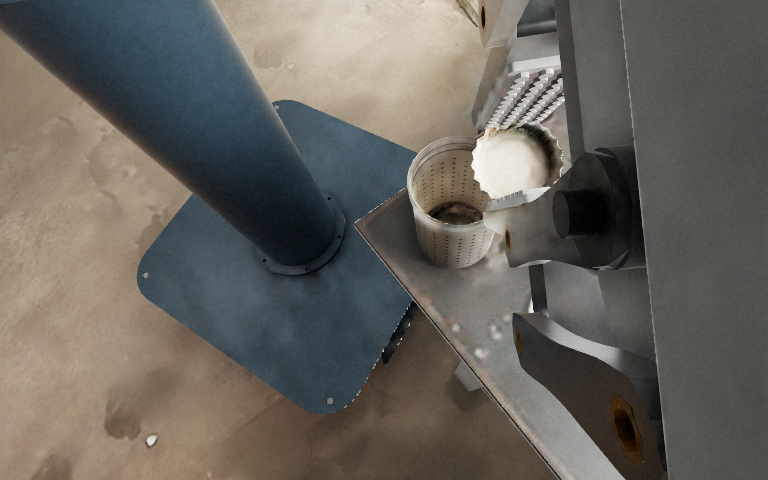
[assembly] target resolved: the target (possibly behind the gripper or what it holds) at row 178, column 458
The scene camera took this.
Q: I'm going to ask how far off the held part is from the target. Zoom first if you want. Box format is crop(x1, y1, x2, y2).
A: crop(340, 10, 700, 370)
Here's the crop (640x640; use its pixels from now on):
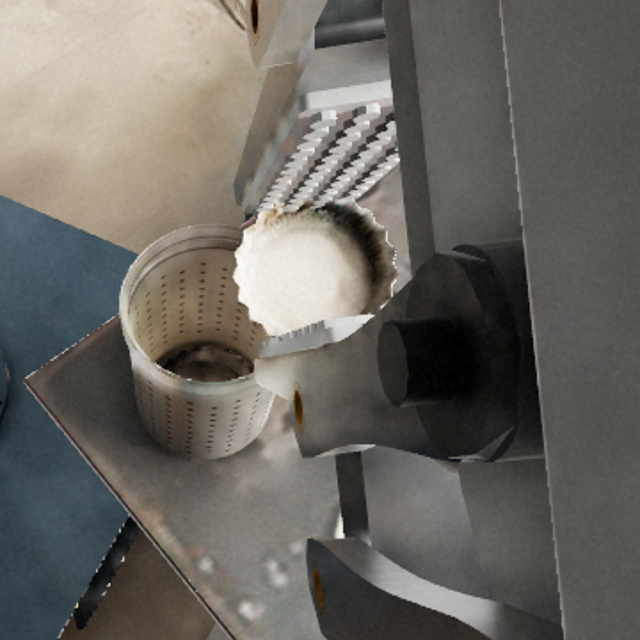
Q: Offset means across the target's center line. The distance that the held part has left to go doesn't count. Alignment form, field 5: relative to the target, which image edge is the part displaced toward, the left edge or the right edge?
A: Right edge
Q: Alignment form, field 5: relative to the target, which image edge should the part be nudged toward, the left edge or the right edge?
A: Left edge
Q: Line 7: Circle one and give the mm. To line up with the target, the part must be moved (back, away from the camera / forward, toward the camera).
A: Forward, toward the camera, 4.6 mm
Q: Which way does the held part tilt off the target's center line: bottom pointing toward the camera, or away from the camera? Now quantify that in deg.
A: away, 23 deg
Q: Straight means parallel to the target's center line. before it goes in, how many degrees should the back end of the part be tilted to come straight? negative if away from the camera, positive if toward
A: -23°
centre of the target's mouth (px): [211, 300]
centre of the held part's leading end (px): [307, 274]
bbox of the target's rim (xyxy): [122, 225, 304, 382]
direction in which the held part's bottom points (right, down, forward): [0.11, -0.04, 0.99]
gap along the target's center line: 7.7 mm
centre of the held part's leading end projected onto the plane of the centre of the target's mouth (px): [301, 294]
